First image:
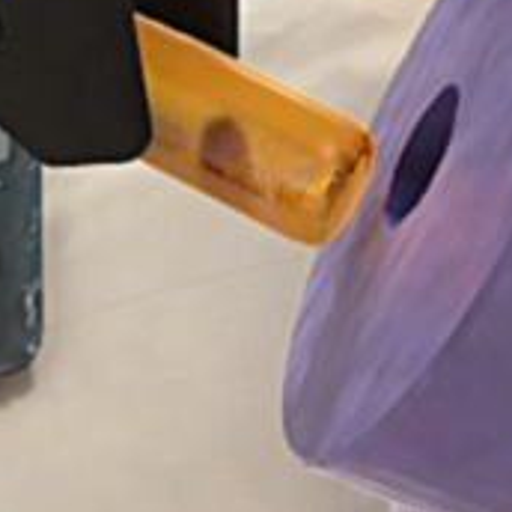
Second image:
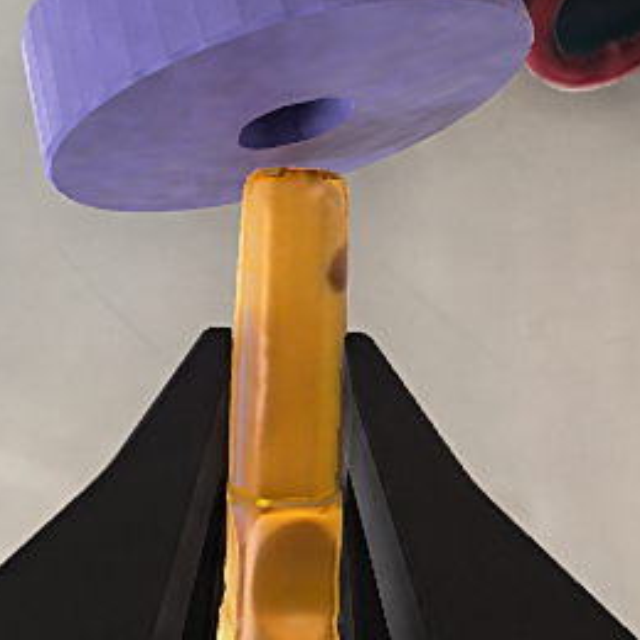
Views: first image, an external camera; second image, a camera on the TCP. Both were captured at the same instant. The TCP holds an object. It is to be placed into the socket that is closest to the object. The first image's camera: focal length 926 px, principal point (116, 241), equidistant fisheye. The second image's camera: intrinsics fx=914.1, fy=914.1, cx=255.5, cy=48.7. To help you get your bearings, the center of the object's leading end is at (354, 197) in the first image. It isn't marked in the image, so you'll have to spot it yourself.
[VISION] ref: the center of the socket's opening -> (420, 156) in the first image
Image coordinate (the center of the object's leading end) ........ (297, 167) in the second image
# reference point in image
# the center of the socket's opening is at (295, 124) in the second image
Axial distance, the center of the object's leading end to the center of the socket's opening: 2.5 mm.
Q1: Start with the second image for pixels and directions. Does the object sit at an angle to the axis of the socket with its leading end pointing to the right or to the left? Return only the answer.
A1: Right
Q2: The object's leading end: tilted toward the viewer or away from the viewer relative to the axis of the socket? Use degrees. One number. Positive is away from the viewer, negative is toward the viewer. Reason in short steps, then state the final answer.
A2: If it were straight, the object would be seen about 74° from end-on
It's seen about 88° from end-on
Its back end leans 88 - 74 = 14° away from the viewer, so its leading end points toward the viewer
Final answer: -14
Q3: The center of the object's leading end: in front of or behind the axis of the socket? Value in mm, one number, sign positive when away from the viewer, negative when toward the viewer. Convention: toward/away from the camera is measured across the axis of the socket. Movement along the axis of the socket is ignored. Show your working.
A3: The second image: leading end at (297, 167), socket at (295, 124)
The first image: leading end at (354, 197), socket at (420, 156)
Let g be the gap along the axis, d the offset away from the second image's camera, and s the offset to the right in the second image
s ≈ -1.3 mm
In the second image it looks 5.0 mm out along the axis: 0.95 g + 0.32 d = 5.0
In the first image it looks 6.0 mm across the axis (down is positive): 0.81 d + 0.59 s = 6.0
Solving: g = 2.4 mm, d = 8.4 mm
Final answer: 8.4
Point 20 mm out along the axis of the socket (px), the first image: (206, 56)
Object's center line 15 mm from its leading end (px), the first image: (218, 126)
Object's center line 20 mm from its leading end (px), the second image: (290, 343)
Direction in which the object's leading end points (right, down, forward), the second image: [0.05, -0.99, 0.16]
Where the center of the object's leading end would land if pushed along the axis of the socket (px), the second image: (291, 148)
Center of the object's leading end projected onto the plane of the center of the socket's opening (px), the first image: (377, 208)
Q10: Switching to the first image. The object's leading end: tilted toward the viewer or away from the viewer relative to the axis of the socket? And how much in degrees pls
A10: 23 degrees toward
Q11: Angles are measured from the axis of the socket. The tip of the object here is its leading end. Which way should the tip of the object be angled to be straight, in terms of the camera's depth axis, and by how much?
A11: Away from the camera, 23°
